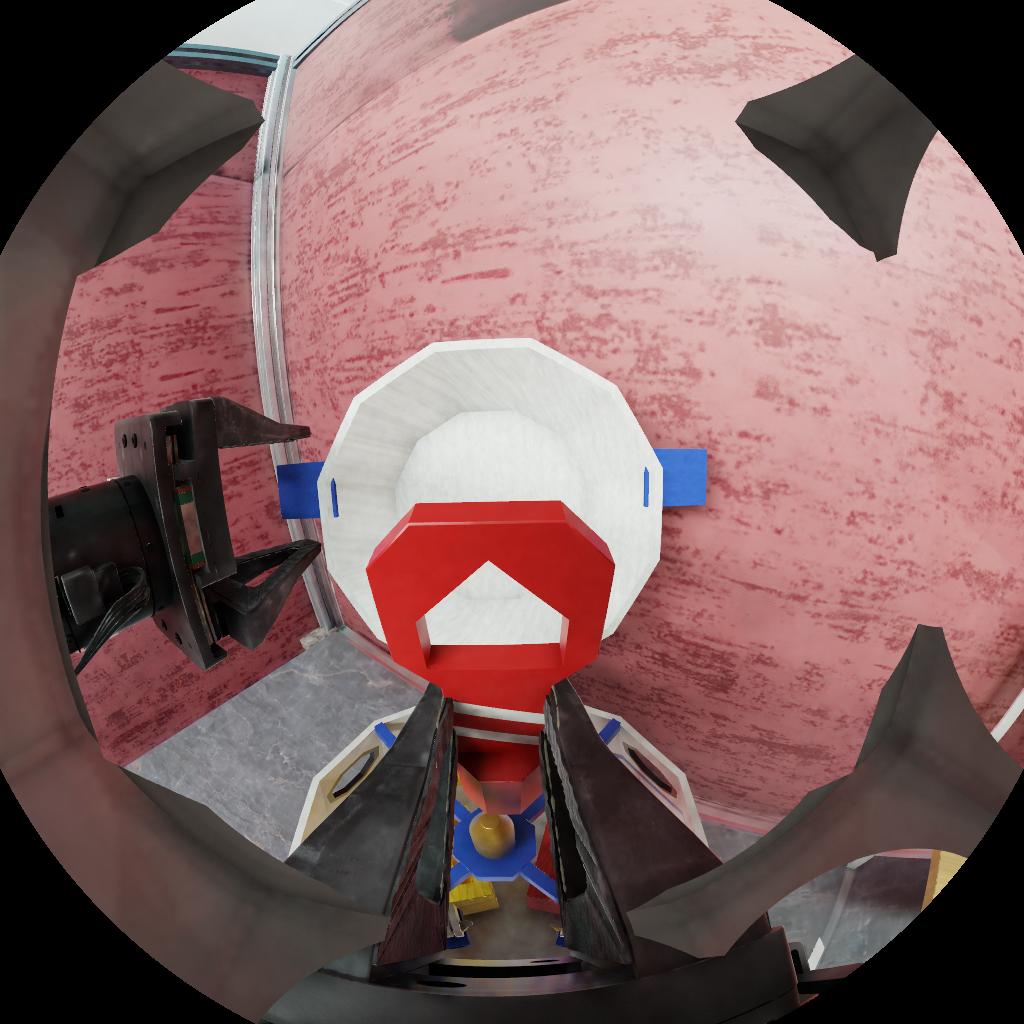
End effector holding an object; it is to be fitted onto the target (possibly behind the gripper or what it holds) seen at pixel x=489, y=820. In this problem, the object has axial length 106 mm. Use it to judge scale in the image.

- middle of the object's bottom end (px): x=503, y=781
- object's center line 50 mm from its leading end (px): x=498, y=709
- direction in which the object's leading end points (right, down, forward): [0.01, 0.87, 0.49]
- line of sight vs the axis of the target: 21.4 deg
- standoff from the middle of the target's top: 16.1 mm
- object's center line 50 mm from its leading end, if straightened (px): x=494, y=695
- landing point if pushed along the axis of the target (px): x=505, y=799
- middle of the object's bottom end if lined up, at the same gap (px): x=486, y=804

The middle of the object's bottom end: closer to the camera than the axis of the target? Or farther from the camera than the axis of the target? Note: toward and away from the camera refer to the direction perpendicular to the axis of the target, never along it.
farther

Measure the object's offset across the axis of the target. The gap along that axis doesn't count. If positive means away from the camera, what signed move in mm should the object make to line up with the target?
-8.6 mm

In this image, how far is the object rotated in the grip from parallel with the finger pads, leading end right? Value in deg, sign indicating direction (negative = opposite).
0.8

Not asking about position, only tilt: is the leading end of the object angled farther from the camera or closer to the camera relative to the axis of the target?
farther

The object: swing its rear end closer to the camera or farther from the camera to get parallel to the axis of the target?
farther

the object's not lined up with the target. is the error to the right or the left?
to the right

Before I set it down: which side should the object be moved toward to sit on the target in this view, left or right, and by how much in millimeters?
Left, 6.8 millimeters
